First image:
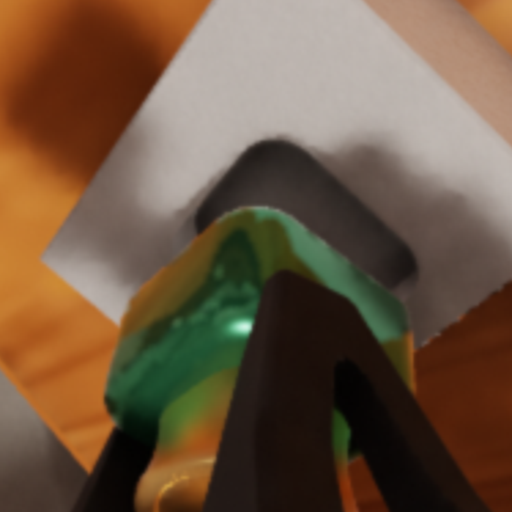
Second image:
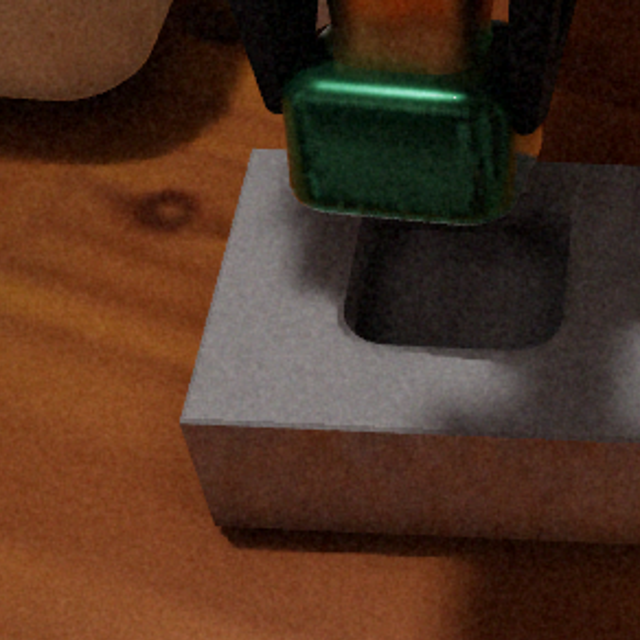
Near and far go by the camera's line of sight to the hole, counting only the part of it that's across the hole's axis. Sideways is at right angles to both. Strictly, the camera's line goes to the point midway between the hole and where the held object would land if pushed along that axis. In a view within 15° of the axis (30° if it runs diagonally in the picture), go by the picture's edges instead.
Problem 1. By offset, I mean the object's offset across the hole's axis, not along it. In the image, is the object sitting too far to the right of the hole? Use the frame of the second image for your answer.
No

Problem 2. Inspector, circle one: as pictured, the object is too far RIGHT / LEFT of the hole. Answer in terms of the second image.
Left

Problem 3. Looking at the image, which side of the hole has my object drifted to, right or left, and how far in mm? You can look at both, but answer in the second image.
Left, 6 mm

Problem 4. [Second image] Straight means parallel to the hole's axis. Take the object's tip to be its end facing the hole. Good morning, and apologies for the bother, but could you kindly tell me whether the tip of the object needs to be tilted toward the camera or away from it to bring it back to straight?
Away

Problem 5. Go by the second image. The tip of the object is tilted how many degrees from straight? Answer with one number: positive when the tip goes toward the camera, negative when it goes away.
+18°

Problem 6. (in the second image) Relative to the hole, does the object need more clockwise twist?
No.

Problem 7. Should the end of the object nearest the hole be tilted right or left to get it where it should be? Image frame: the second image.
right

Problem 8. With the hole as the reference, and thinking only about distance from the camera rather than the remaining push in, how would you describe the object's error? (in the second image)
Further from the camera than the target

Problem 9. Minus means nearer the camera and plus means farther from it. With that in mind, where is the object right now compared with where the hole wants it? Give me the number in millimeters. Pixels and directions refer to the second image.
+1 mm
